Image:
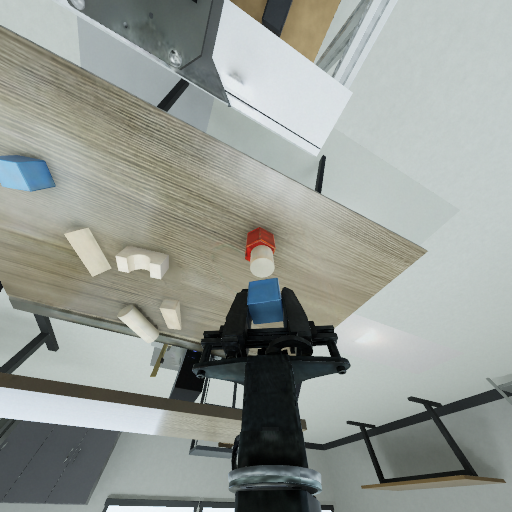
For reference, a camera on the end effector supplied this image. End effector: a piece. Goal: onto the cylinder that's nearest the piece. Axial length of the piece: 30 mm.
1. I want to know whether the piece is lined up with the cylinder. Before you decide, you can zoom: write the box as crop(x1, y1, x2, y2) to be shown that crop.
crop(210, 230, 310, 330)
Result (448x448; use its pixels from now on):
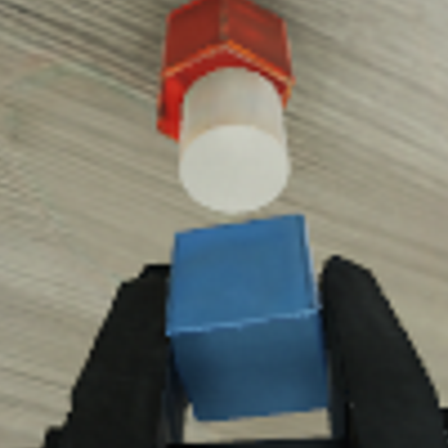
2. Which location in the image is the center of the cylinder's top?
[234, 171]
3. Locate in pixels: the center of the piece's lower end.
[248, 267]
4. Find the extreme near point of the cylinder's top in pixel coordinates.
[231, 125]
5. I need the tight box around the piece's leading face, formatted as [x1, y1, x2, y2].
[172, 209, 320, 318]
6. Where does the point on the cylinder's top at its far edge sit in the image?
[236, 214]
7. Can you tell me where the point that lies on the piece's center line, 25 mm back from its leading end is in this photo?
[252, 354]
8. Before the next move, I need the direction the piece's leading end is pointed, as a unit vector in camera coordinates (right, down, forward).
[0.02, -0.54, 0.84]
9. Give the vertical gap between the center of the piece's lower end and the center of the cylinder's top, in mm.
30.5 mm
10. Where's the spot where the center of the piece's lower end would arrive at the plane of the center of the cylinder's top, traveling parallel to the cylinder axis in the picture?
[244, 184]
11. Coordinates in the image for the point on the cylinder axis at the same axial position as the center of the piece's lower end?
[237, 253]
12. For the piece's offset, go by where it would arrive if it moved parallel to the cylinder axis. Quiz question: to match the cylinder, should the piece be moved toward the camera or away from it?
Toward it
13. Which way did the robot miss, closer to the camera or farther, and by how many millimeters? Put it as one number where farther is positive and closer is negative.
+4.2 mm
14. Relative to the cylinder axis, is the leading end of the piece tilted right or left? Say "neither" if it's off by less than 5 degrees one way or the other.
neither
